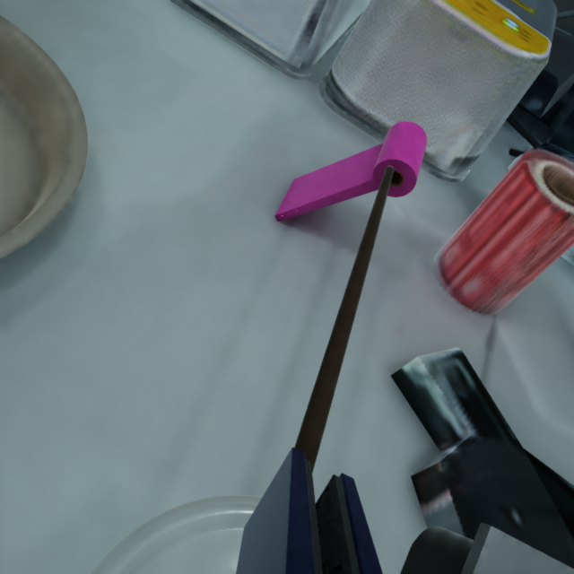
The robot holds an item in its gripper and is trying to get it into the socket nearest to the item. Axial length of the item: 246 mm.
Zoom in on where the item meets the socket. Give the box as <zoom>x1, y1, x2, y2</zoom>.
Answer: <zoom>340, 120, 440, 220</zoom>
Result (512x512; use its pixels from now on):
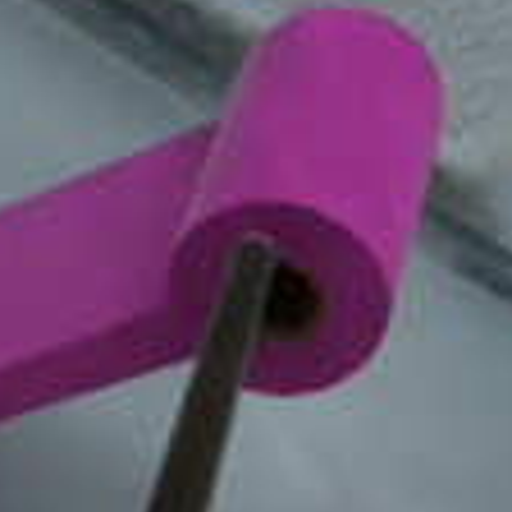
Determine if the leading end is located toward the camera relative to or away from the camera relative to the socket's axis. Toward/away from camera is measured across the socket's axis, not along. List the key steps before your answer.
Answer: Leading end at (255, 248), socket at (275, 300)
Gap along the axis ≈ 2.5 mm
Pushed straight in, it lands at (260, 234)
Its miss has a component of 58.3 px toward the camera
Scale that way ≈ 9.31 px/mm
Offset = 58.3 / 9.31 = 6.3 mm
Answer: toward
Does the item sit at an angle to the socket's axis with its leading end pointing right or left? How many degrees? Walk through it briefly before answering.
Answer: Leading end at (255, 248)
30 mm back along its center line: (202, 426)
If it were straight, that would be at (194, 429)
The difference has a component of 7.1 px right
At about 11.68 px/mm, that's 7.1 / 11.68 = 0.6 mm
Its back end leans asin(0.6 / 30) = 1° that way, so its leading end points left
Answer: 1° left
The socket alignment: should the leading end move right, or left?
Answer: right
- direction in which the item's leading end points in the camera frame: [0.26, -0.64, 0.72]
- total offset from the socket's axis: 7.1 mm
